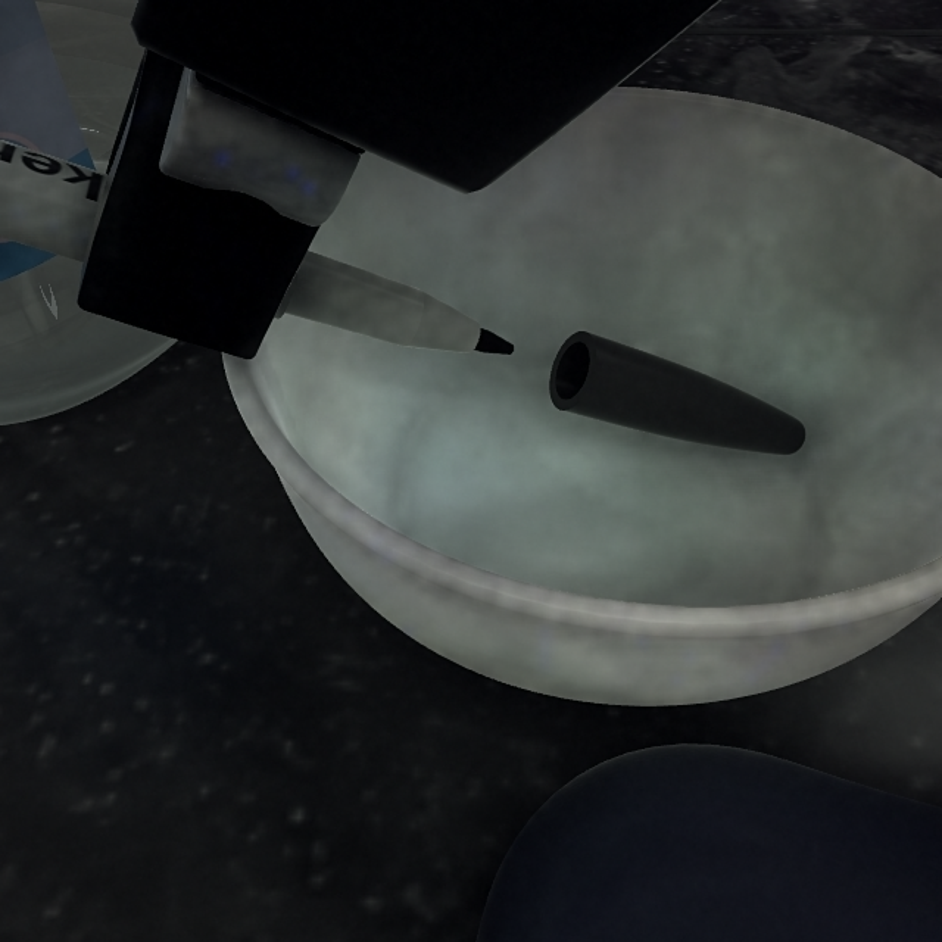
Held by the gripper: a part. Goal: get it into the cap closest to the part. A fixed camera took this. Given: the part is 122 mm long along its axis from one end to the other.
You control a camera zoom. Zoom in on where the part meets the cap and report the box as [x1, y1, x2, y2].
[270, 210, 600, 540]
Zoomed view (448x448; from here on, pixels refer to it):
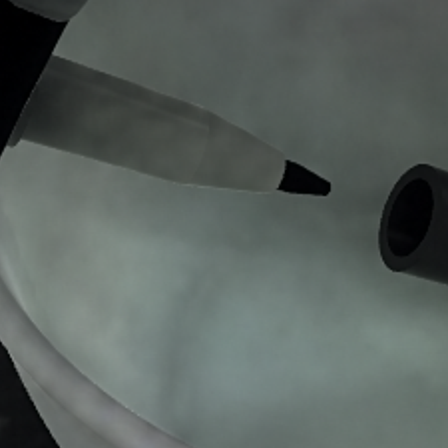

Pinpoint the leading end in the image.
[331, 190]

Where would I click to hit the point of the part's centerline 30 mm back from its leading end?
[73, 108]

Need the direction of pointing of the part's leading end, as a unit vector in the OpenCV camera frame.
[0.88, 0.21, 0.43]

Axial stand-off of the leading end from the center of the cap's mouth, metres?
0.012 m

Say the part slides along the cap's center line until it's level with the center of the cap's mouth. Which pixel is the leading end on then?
[420, 217]

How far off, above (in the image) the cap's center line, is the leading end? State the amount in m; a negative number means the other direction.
0.000

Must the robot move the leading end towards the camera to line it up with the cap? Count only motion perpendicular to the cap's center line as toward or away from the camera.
No

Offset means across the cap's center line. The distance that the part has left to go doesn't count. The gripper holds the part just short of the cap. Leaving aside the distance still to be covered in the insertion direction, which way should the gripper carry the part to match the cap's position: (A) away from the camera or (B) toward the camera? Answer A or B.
A

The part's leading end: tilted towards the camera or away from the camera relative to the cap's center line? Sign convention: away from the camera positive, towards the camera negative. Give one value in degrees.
-0.7

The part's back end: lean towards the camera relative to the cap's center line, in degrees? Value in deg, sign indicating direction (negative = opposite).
-0.7
